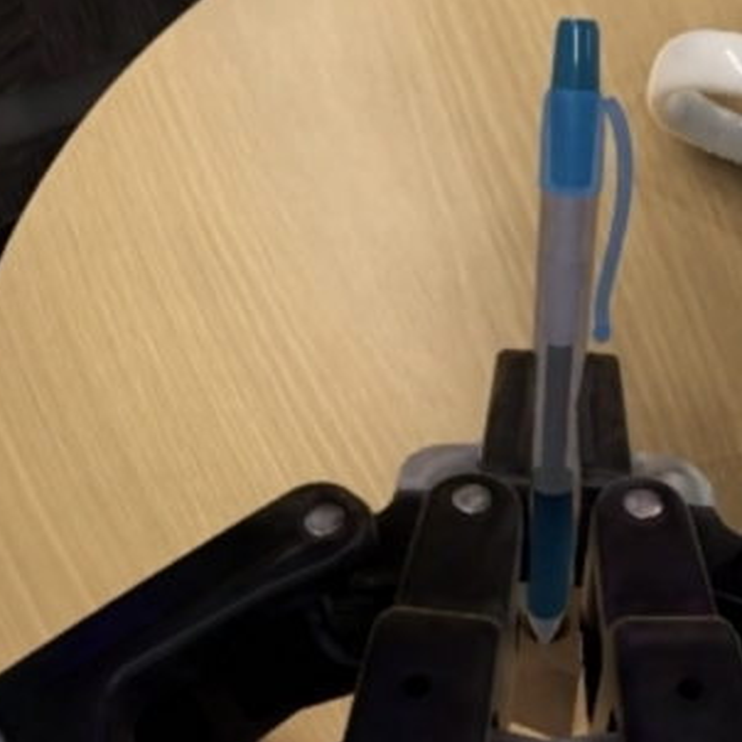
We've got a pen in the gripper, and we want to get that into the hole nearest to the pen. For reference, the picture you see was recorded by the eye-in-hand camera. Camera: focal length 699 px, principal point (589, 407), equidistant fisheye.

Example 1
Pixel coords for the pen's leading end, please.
(544, 641)

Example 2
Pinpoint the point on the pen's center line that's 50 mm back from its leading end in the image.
(552, 489)

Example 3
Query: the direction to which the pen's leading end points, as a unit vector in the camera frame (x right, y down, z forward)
[-0.08, 0.83, 0.55]

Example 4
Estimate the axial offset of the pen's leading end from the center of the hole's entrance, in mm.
1.0 mm

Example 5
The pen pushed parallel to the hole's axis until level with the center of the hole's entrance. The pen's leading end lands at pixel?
(544, 643)

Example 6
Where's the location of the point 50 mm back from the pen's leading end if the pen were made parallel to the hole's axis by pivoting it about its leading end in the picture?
(553, 489)

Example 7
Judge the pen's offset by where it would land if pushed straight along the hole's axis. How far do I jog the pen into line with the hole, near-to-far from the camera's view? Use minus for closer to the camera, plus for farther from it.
+6.8 mm

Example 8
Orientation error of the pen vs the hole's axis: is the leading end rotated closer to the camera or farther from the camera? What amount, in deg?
0°

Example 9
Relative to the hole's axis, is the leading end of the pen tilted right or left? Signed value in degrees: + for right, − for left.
0

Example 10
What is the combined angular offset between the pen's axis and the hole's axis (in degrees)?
0°
